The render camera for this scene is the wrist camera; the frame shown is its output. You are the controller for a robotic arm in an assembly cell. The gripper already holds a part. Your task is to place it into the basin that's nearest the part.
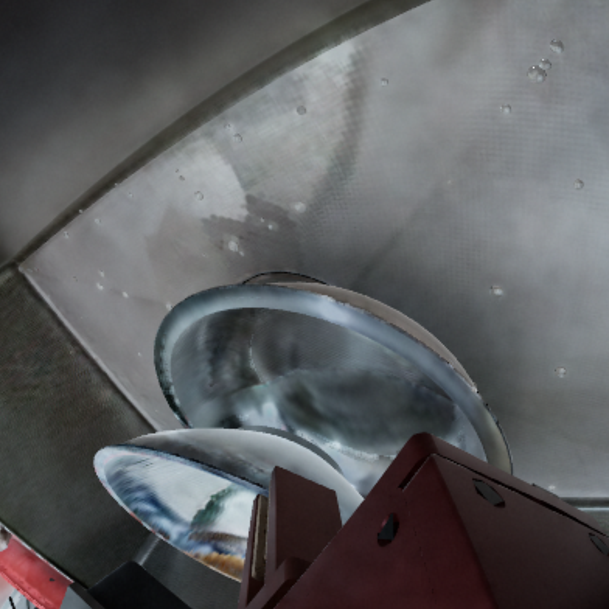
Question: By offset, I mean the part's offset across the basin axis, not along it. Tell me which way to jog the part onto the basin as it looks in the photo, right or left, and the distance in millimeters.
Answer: Right, 9.9 millimeters
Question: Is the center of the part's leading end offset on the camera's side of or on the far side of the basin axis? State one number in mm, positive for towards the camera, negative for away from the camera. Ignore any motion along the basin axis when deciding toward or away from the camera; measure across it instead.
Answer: 10.0
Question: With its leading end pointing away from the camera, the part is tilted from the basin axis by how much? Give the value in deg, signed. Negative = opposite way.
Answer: -1
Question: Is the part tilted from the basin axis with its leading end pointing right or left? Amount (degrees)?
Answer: 5° left
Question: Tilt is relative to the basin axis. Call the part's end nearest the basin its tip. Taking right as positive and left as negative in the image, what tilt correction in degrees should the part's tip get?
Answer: 5°
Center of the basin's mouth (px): (315, 447)
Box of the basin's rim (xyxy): [170, 307, 488, 537]
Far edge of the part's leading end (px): (275, 484)
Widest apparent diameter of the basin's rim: 346 px
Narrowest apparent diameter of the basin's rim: 186 px
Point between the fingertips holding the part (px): (294, 498)
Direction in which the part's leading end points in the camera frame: [0.41, -0.72, 0.56]
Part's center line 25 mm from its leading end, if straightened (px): (264, 501)
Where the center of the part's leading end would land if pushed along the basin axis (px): (304, 430)
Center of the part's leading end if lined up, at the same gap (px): (298, 479)
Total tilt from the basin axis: 5°
